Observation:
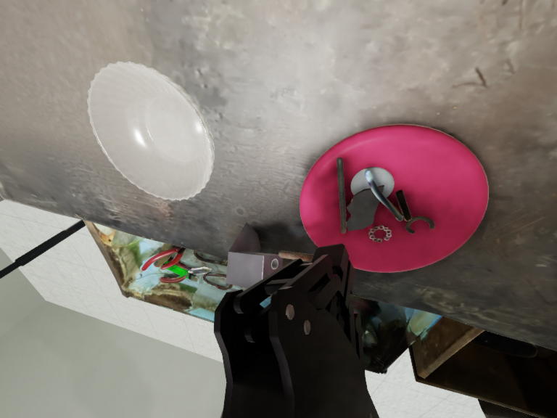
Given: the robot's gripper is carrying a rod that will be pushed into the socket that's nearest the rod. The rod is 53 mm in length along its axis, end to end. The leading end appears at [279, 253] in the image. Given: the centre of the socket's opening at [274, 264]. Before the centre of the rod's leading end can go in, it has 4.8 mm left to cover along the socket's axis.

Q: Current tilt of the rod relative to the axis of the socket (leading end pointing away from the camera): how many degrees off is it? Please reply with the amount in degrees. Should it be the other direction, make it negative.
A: 8
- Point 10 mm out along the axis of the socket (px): [285, 265]
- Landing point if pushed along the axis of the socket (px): [274, 253]
